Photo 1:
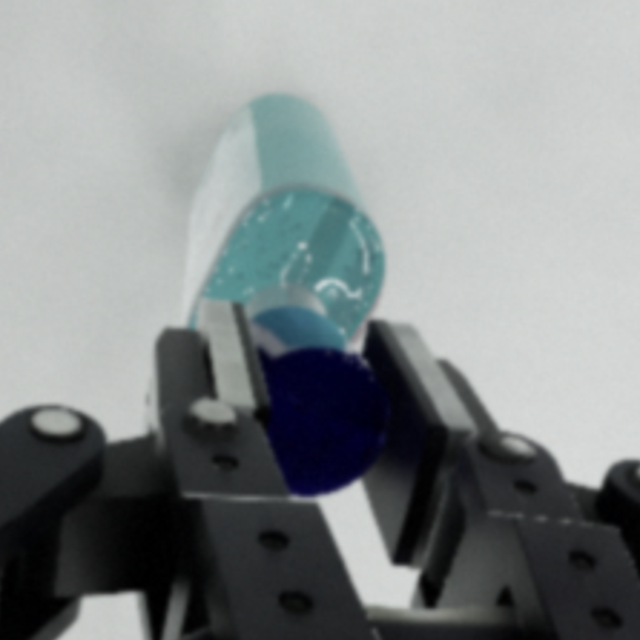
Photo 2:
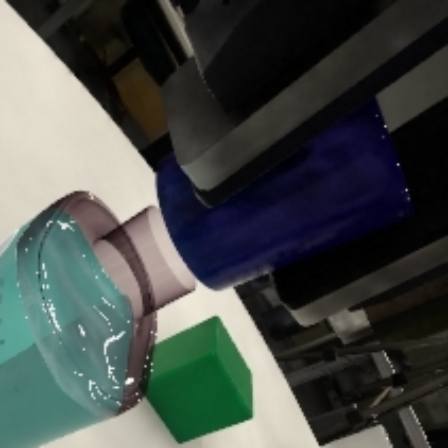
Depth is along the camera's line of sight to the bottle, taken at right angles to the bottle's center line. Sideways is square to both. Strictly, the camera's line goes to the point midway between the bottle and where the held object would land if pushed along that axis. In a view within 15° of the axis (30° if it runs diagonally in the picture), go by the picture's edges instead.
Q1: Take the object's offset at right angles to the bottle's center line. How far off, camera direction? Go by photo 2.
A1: 1.4 mm too far from the camera.
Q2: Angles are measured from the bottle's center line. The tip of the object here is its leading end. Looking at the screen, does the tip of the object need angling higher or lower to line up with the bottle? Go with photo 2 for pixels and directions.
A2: Lower
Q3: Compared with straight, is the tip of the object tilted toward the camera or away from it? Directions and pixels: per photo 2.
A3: The tip is tilted 9° away from the camera.
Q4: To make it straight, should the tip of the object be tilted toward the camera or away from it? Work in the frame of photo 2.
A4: The tip should be tilted 9° toward the camera.
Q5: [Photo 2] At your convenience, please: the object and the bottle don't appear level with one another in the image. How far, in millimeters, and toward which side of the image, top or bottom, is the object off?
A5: Toward the top, 1.4 mm
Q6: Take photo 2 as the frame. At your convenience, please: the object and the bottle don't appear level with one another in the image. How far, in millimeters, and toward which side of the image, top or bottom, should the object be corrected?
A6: Toward the bottom, 1.4 mm
